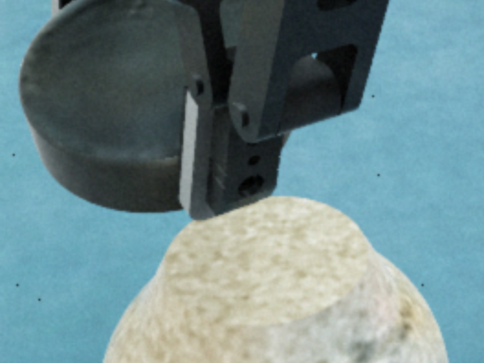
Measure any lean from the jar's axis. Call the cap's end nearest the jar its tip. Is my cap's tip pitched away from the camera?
Yes.

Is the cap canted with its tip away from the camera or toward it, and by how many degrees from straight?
Tip away from the camera, 15°

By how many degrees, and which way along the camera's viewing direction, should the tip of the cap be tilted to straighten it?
15° toward the camera

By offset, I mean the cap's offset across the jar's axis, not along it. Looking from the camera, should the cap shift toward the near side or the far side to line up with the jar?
Near side

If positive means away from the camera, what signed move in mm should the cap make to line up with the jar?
-12.1 mm

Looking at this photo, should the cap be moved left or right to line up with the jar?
It should be moved right.

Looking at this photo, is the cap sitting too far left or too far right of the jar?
It's sitting too far left.

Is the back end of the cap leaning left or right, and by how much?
Left, 3°
